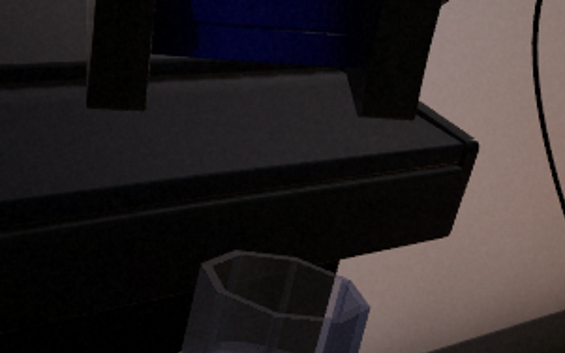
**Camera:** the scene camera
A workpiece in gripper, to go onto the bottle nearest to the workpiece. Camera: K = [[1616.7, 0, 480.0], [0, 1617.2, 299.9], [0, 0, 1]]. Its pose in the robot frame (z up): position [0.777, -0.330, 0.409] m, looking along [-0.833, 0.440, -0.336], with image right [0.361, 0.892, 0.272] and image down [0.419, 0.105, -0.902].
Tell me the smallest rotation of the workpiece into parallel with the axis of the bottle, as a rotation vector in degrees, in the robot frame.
[-6, 15, 0]
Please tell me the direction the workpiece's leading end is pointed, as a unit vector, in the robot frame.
[0.26, 0.11, -0.96]
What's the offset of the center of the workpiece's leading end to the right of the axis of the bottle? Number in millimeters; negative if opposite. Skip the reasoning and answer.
-11.8
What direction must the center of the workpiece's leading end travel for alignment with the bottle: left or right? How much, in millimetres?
right, 11.8 mm
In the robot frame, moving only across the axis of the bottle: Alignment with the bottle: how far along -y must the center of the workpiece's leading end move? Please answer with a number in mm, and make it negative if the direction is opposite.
-10.6
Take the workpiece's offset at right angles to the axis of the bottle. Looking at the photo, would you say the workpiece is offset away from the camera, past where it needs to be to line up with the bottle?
Yes
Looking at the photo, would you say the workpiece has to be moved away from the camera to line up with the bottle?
No
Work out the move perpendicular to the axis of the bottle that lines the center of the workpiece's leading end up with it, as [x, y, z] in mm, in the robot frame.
[5.3, 10.6, 0.0]
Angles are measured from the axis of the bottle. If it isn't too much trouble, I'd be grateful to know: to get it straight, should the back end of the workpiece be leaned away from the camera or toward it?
Toward
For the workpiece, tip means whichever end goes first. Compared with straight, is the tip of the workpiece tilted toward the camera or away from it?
The tip is tilted 13° toward the camera.
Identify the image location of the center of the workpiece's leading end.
(250, 60)
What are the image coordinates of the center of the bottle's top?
(286, 284)
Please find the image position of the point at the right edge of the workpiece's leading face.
(361, 67)
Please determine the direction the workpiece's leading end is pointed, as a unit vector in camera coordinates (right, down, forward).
[-0.07, 0.99, 0.15]
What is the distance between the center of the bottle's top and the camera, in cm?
22.5 cm
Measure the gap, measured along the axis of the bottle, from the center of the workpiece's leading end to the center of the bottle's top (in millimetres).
29.1 mm
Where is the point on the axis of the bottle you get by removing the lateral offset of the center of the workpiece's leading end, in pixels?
(337, 85)
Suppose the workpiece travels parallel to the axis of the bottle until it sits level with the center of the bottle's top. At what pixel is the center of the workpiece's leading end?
(203, 260)
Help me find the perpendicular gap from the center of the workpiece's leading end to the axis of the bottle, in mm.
11.9 mm
